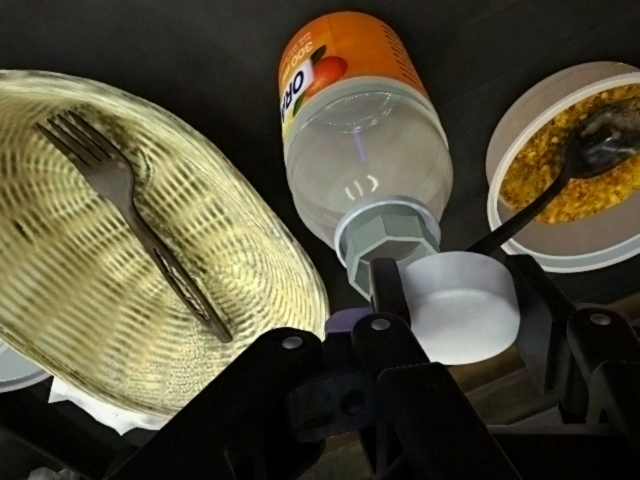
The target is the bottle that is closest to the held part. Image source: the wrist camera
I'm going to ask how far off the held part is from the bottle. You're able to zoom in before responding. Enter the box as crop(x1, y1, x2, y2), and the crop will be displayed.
crop(310, 60, 600, 350)
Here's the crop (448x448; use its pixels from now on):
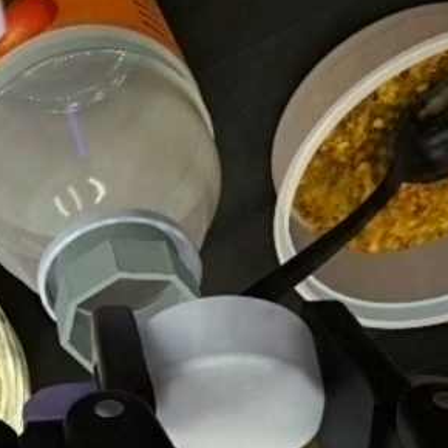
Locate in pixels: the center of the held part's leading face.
(218, 357)
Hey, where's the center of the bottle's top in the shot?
(133, 327)
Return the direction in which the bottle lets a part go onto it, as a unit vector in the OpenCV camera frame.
[-0.10, -0.64, 0.77]
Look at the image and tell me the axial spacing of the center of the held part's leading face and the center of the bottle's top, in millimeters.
12.8
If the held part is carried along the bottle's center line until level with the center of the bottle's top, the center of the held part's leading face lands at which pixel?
(200, 311)
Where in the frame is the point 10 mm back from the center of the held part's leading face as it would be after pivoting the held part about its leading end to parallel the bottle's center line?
(233, 398)
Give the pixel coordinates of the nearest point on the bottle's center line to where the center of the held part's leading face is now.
(146, 374)
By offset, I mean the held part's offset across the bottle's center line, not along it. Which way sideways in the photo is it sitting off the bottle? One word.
right
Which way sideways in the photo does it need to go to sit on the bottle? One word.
left
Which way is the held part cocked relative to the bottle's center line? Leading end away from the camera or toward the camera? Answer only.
toward
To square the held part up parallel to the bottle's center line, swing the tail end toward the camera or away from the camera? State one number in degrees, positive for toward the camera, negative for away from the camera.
3
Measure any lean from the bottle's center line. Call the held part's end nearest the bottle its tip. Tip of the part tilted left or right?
Right
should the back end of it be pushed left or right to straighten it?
right
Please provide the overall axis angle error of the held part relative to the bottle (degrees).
11
